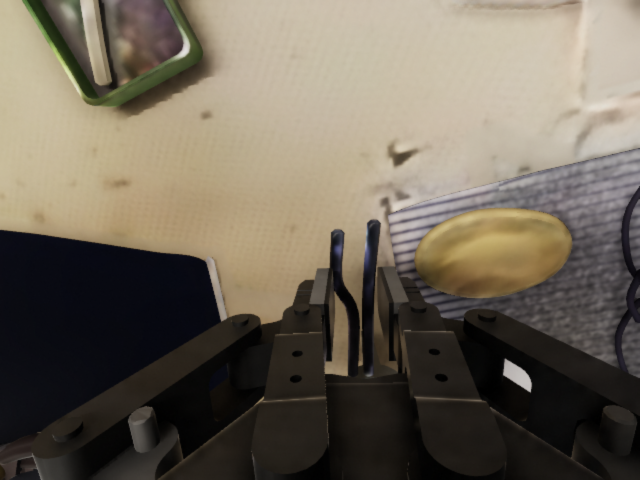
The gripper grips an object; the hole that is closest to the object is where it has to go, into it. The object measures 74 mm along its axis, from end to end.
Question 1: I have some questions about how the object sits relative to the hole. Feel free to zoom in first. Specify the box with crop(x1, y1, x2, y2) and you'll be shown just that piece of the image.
crop(300, 270, 430, 400)
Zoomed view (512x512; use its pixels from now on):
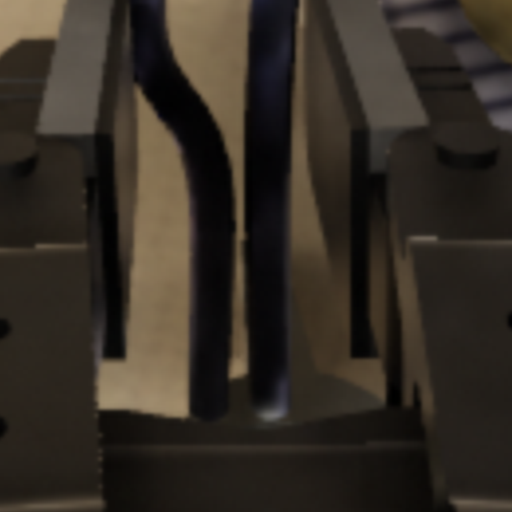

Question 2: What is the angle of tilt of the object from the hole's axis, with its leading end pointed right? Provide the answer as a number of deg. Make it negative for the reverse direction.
-2

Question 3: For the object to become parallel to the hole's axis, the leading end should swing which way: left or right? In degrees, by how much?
right, 2°

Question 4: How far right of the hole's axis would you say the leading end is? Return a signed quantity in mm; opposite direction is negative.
-6

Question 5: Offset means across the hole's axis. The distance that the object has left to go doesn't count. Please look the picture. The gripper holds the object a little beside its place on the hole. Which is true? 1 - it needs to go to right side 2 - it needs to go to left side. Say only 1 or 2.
1

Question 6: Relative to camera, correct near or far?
Near

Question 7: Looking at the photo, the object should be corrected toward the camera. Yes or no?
Yes

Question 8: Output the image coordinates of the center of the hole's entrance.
[295, 440]

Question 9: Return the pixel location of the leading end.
[239, 418]

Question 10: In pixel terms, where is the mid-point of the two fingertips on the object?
[221, 99]

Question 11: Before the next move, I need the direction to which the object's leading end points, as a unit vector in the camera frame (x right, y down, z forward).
[0.01, 0.96, 0.29]

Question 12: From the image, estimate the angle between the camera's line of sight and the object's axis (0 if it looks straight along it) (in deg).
53°

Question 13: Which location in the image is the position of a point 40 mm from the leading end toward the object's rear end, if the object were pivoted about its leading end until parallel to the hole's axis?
[235, 108]

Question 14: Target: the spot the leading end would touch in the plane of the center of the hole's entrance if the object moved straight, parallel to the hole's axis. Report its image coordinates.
[239, 429]
